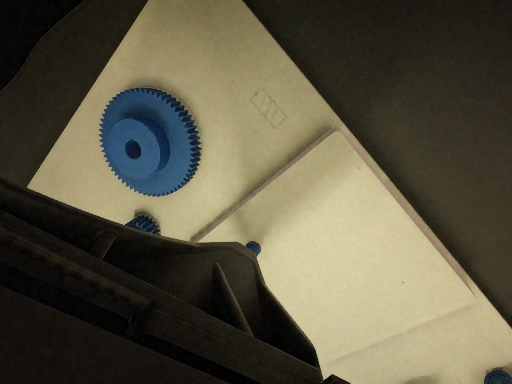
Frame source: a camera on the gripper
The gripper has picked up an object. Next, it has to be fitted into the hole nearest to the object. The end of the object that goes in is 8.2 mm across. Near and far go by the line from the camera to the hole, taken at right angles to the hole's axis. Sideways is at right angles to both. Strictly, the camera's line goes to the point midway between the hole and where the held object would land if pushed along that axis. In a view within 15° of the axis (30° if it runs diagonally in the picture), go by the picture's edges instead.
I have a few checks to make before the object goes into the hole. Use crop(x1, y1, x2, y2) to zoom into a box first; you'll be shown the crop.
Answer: crop(210, 190, 310, 290)
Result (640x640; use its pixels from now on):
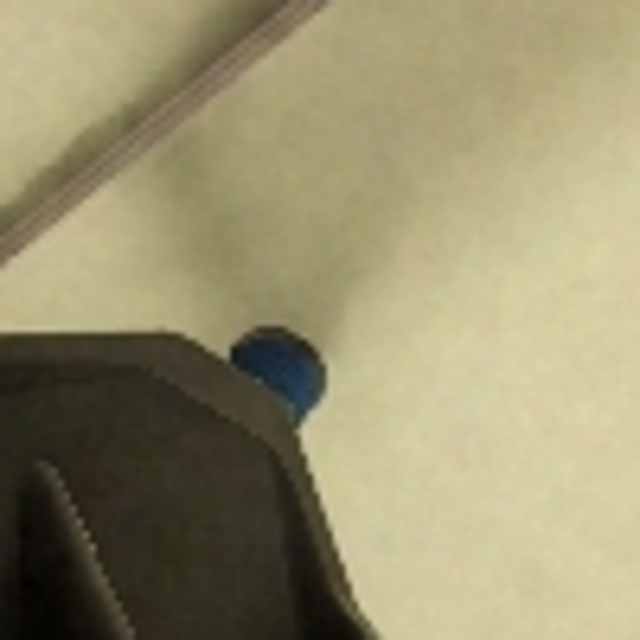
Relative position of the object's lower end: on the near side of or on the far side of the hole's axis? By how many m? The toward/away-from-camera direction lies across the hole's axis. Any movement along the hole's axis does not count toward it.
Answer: 0.000 m
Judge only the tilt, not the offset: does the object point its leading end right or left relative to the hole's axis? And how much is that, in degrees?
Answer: Hard to tell from this view: probably between 5 degrees left and 23 degrees right. I'd look again from closer, or from another side.
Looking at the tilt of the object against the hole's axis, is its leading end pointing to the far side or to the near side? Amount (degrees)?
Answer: Hard to tell from this view: probably between 11 degrees to the near side and 17 degrees to the far side. I'd look again from closer, or from another side.
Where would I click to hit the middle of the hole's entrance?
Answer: (276, 373)
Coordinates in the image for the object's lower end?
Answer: (272, 379)
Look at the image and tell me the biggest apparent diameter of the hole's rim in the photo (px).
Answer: 103 px
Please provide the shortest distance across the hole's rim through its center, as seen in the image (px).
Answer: 85 px
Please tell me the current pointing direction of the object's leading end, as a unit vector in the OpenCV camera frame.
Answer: [0.25, -0.26, 0.93]
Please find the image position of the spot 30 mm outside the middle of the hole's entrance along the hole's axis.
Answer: (156, 574)
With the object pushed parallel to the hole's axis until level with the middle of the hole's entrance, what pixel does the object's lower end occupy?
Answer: (278, 370)
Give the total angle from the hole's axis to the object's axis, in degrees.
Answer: 4 degrees
